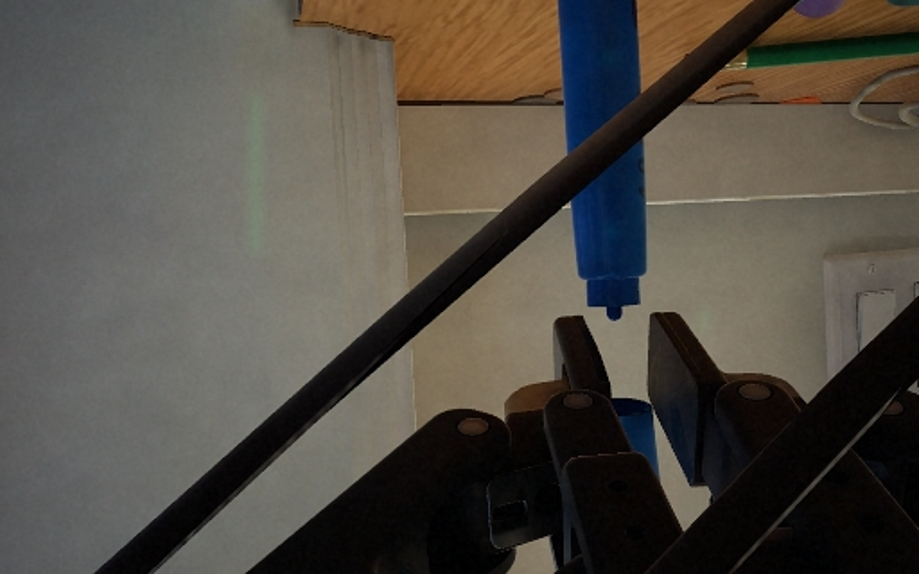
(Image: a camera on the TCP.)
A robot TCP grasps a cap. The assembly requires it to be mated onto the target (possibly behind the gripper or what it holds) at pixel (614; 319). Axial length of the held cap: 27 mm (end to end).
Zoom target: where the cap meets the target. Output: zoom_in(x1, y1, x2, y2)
zoom_in(550, 290, 730, 470)
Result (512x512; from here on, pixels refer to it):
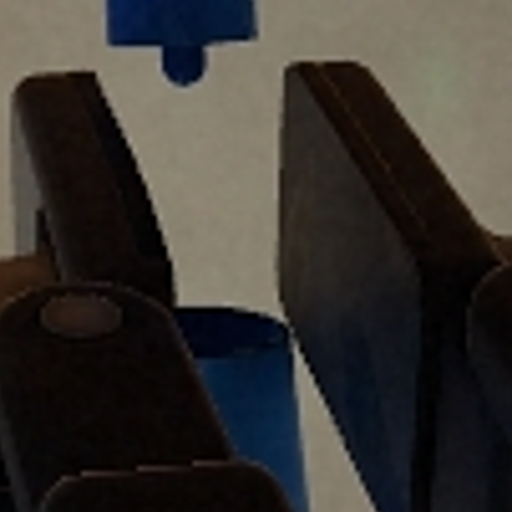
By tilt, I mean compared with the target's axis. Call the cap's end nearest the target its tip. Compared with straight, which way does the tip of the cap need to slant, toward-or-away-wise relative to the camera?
Away from the camera
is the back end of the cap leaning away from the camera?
yes
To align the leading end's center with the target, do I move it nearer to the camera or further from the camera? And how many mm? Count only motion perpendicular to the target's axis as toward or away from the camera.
Can't tell exactly from this view: somewhere between 2.0 mm nearer and 20.0 mm further. I'd look again from closer, or from another side.
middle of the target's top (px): (185, 83)
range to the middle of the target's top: 17.6 cm
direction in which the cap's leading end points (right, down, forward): [-0.05, -0.99, -0.12]
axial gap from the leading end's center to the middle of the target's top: 18.8 mm
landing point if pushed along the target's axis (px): (184, 91)
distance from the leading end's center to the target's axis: 8.2 mm
